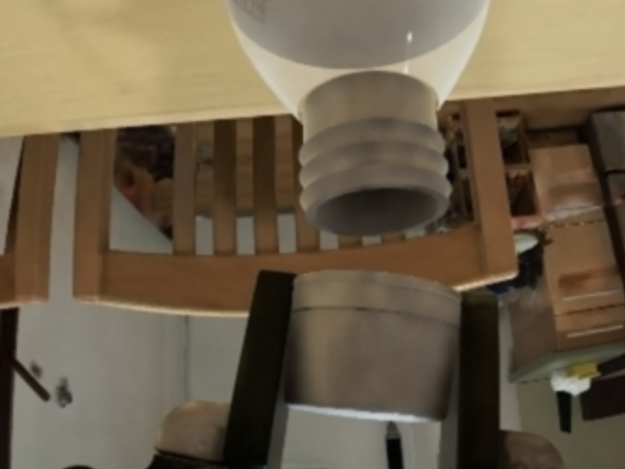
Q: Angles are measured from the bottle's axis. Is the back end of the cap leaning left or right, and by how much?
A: Left, 10°

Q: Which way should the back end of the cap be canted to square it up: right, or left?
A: It should be canted right.

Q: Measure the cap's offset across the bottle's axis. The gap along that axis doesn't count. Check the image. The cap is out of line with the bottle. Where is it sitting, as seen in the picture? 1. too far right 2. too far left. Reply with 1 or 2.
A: 2

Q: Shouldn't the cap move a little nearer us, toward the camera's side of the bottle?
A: Yes

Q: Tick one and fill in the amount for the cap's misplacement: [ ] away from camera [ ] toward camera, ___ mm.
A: Away from camera, 14.2 mm
